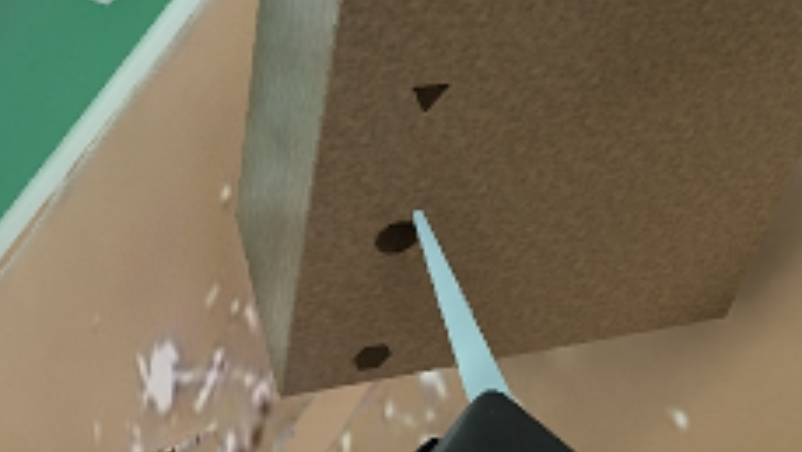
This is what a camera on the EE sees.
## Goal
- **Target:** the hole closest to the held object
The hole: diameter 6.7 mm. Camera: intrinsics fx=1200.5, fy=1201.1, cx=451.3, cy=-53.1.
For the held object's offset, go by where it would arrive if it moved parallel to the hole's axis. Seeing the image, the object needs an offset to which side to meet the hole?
The left
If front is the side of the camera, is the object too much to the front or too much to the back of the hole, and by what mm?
Too much to the front, 7.1 mm.
